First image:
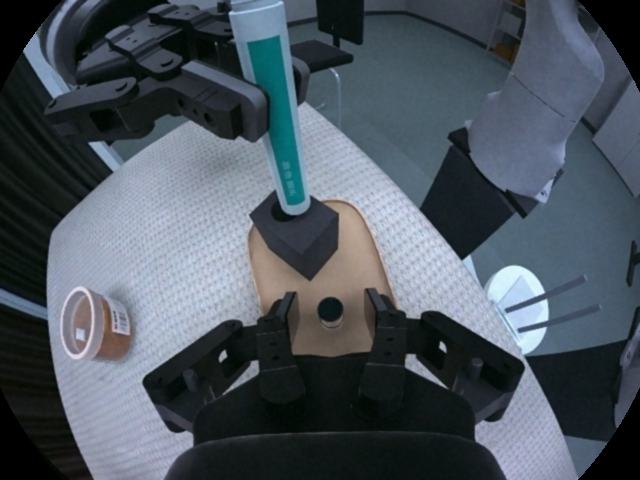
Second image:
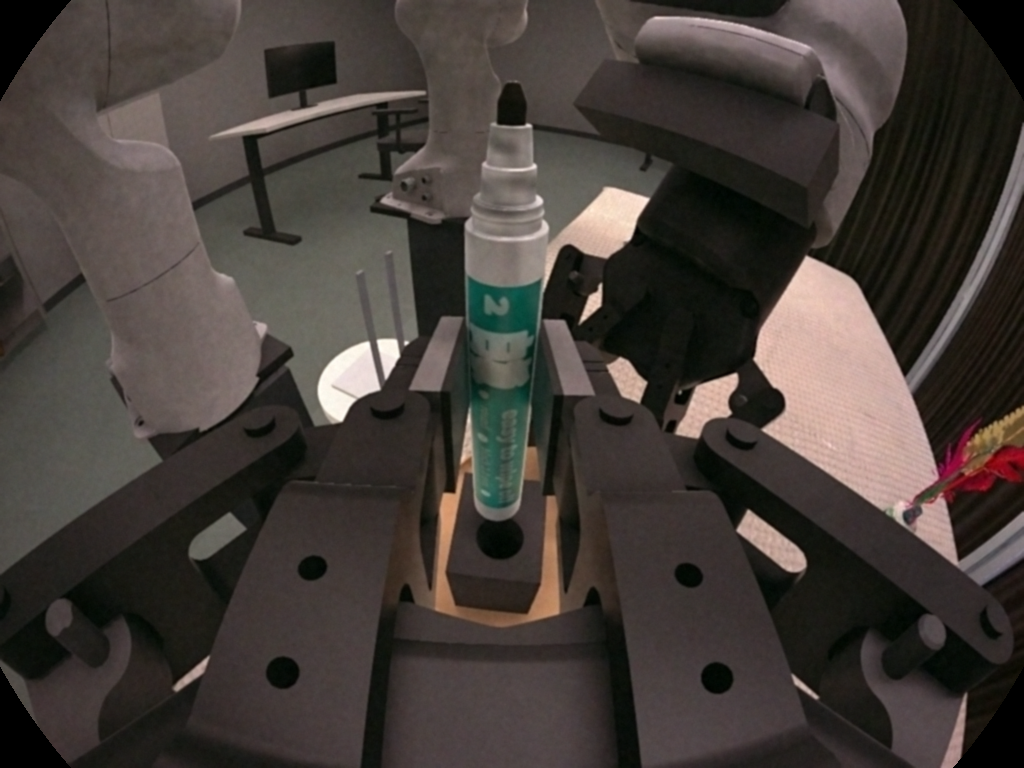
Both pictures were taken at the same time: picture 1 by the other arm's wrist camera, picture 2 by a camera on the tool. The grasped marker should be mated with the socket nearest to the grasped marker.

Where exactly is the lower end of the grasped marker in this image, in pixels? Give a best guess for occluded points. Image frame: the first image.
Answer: [295, 203]

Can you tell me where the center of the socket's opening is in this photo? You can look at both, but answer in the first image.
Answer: [285, 209]

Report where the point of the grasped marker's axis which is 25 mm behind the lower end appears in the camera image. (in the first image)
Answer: [289, 173]

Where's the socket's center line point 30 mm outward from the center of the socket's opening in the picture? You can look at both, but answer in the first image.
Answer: [274, 178]

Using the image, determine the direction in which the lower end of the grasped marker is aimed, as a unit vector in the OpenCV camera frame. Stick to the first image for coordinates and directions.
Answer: [0.04, 0.44, 0.90]

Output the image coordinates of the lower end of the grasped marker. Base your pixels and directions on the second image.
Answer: [497, 501]

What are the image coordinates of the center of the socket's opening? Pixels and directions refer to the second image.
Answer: [500, 537]

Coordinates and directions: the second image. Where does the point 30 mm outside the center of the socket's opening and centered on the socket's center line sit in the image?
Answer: [502, 500]

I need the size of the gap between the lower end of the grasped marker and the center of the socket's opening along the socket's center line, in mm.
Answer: 12.3

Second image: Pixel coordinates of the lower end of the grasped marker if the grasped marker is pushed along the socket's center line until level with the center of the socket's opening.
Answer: [496, 515]

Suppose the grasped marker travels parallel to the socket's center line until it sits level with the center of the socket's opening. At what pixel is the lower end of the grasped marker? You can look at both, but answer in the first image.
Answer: [298, 214]

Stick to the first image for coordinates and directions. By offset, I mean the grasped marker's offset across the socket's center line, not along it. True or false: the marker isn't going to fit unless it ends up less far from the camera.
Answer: False

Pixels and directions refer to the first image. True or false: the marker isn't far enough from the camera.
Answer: True

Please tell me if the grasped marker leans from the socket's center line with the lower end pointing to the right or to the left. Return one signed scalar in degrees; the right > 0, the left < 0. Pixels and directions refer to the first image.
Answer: -1.0

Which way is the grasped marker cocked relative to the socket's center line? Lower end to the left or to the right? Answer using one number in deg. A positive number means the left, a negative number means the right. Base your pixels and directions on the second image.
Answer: -0.7

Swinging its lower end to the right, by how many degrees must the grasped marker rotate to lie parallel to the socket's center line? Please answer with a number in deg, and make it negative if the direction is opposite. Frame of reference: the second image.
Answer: -0.7

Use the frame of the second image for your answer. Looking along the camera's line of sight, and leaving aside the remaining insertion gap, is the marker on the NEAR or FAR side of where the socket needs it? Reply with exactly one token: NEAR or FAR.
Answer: FAR

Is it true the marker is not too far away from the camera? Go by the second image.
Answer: No
